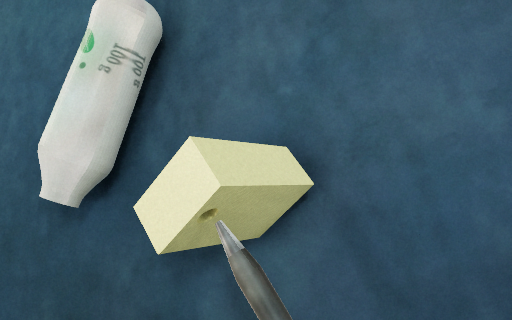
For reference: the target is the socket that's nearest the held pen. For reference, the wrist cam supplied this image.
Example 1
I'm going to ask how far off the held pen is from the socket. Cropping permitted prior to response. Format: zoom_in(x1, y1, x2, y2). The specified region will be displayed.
zoom_in(160, 150, 310, 300)
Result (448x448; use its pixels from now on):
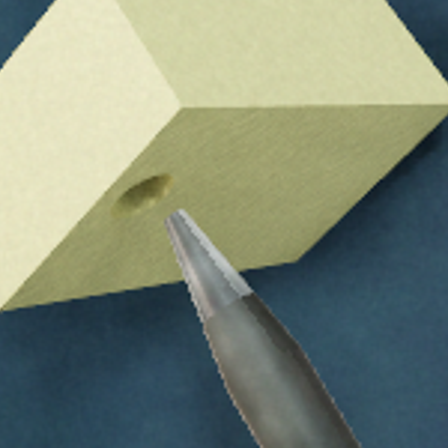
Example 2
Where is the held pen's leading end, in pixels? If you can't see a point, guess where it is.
[173, 216]
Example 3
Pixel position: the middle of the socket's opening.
[142, 196]
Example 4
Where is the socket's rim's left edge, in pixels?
[111, 216]
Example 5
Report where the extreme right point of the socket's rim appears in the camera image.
[174, 177]
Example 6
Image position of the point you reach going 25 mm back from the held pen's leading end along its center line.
[283, 400]
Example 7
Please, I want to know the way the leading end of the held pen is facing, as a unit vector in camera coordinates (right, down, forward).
[-0.52, -0.79, 0.31]
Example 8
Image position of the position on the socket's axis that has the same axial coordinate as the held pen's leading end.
[164, 233]
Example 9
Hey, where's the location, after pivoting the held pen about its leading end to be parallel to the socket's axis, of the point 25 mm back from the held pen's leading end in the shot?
[282, 396]
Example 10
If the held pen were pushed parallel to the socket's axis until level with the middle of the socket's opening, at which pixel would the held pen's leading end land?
[151, 178]
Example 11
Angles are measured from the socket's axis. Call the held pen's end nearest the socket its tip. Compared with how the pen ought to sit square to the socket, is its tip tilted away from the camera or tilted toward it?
Toward it
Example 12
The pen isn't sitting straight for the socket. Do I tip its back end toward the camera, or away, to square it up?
Toward
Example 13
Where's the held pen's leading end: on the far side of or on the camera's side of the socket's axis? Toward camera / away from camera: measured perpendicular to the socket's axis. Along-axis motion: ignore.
camera's side
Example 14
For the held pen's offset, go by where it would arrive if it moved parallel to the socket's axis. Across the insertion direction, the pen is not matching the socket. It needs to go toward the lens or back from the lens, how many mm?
Back from the lens, 3 mm.
